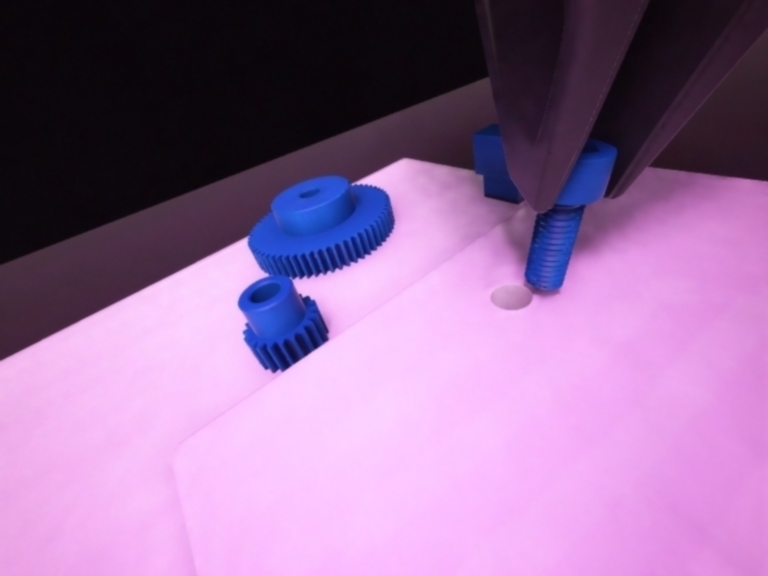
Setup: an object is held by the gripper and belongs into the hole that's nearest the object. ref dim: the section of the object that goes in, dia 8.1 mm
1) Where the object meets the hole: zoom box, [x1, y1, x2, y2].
[450, 180, 630, 360]
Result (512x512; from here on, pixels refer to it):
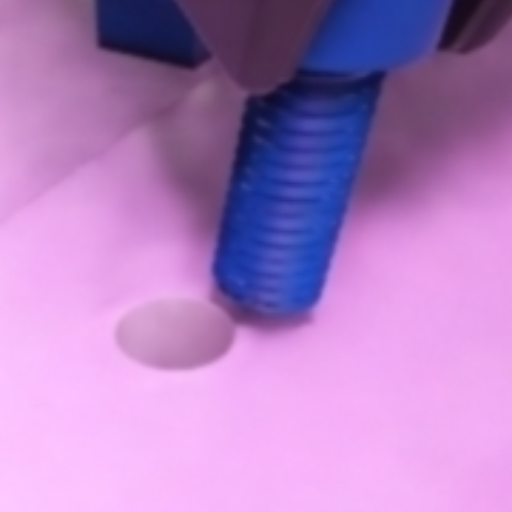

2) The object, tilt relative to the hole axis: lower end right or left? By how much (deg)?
Left, 8°

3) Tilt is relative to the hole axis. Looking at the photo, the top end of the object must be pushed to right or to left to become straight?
left

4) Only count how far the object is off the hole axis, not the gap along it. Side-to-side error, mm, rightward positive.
6.6 mm

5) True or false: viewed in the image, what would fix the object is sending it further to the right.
False

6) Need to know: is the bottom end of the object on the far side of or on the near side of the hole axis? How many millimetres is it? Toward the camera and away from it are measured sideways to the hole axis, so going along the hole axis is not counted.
Far side, 2.2 mm

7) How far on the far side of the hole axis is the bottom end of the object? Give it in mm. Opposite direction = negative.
2.2
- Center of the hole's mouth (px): [173, 330]
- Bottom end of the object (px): [265, 281]
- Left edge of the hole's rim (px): [116, 329]
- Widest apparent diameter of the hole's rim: 117 px
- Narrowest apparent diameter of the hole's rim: 72 px
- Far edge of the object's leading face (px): [263, 251]
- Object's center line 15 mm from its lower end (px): [308, 106]
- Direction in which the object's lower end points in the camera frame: [0.08, 0.78, 0.62]
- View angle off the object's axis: 55°
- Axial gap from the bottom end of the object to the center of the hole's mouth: 3.4 mm
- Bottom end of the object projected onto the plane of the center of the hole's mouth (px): [263, 315]
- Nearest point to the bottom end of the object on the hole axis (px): [173, 298]
